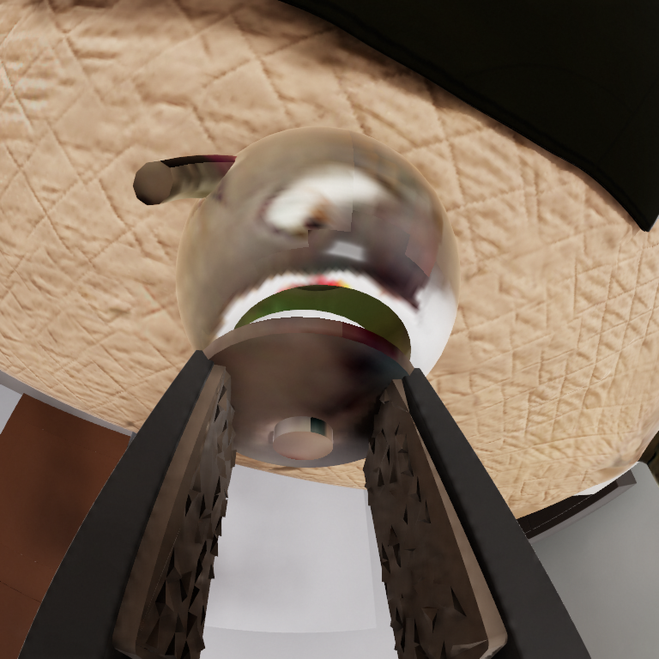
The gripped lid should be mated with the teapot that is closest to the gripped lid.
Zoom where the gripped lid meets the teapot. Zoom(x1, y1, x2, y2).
zoom(90, 160, 480, 550)
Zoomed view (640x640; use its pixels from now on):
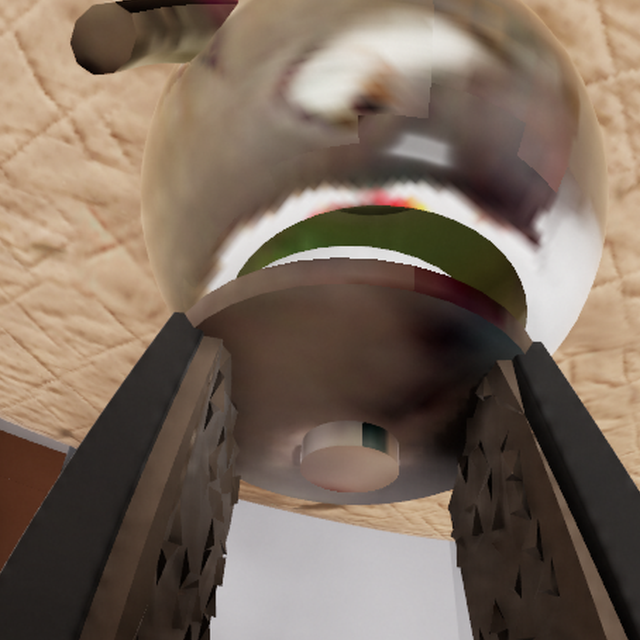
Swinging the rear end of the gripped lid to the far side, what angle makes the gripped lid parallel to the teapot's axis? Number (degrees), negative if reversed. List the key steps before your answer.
Leading end at [353, 353]
10 mm back along its center line: [351, 416]
If it were straight, that would be at [352, 415]
The difference has a component of 0.9 px to the far side
At about 4.9 px/mm, that's 0.9 / 4.9 = 0.2 mm
Its rear end leans asin(0.2 / 10) = 1° that way, so its leading end points to the near side
Answer: -1
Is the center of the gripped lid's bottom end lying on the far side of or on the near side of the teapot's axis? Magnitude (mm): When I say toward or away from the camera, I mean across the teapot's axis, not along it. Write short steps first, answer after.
Leading end at [353, 353], teapot at [377, 334]
Gap along the axis ≈ 1.6 mm
Pushed straight in, it lands at [353, 344]
Its miss has a component of 10.2 px to the far side
Scale that way ≈ 5.26 px/mm
Offset = 10.2 / 5.26 = 1.9 mm
Answer: 1.9 mm to the far side
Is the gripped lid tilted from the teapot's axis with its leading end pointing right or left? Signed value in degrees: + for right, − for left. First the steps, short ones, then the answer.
Leading end at [353, 353]
10 mm back along its center line: [351, 416]
If it were straight, that would be at [352, 415]
The difference has a component of 1.2 px left
At about 8.45 px/mm, that's 1.2 / 8.45 = 0.1 mm
Its rear end leans asin(0.1 / 10) = 1° that way, so its leading end points right
Answer: 1
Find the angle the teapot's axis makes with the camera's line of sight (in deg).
45
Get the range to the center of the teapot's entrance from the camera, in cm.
7.0 cm
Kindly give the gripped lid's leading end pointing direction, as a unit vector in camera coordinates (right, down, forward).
[-0.02, -0.65, 0.76]
